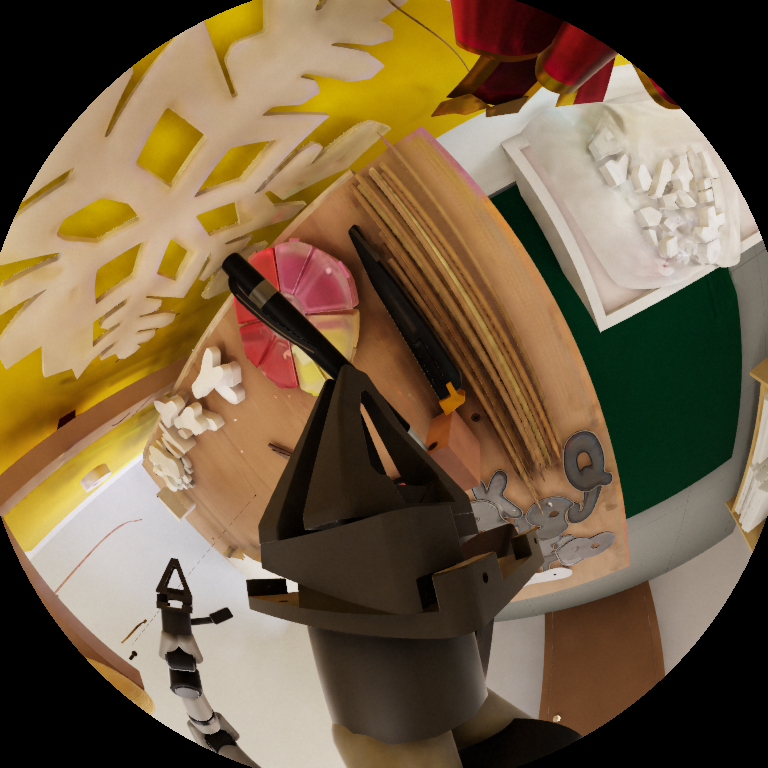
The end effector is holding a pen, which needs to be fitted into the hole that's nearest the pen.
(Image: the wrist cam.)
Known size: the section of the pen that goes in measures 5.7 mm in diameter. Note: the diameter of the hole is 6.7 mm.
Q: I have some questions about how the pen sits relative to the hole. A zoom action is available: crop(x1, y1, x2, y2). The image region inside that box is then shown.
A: crop(360, 380, 460, 480)
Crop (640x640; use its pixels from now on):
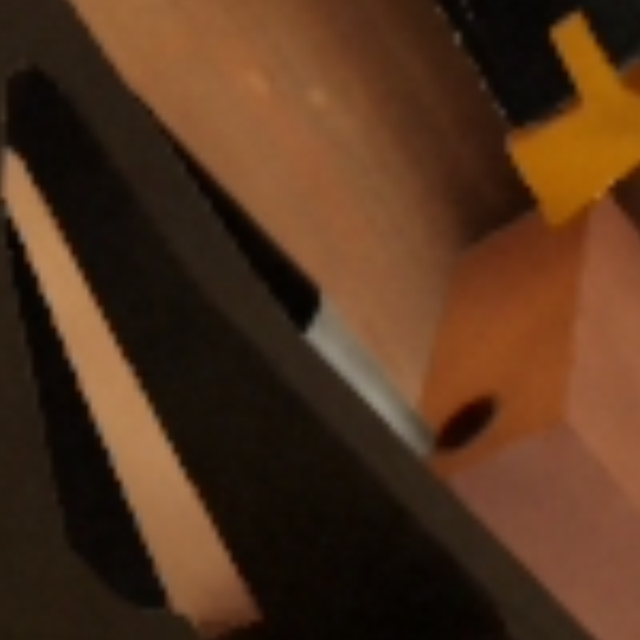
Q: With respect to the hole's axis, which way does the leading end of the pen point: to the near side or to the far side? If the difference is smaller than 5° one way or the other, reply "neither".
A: Far side
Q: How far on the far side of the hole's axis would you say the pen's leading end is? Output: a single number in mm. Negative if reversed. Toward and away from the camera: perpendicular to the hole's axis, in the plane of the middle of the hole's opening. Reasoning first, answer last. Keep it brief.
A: Leading end at x=427, y=450, hole at x=465, y=424
Gap along the axis ≈ 1.6 mm
Pushed straight in, it lands at x=438, y=462
Its miss has a component of 11.9 px to the near side
Scale that way ≈ 4.52 px/mm
Offset = 11.9 / 4.52 = 2.6 mm
So: -2.6
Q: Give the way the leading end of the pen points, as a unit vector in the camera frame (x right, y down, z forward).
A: [0.67, 0.66, 0.33]
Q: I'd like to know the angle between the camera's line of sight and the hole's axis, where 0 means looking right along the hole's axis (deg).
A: 65°
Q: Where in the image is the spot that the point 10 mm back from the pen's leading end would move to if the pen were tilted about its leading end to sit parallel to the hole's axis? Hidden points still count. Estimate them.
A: x=361, y=374
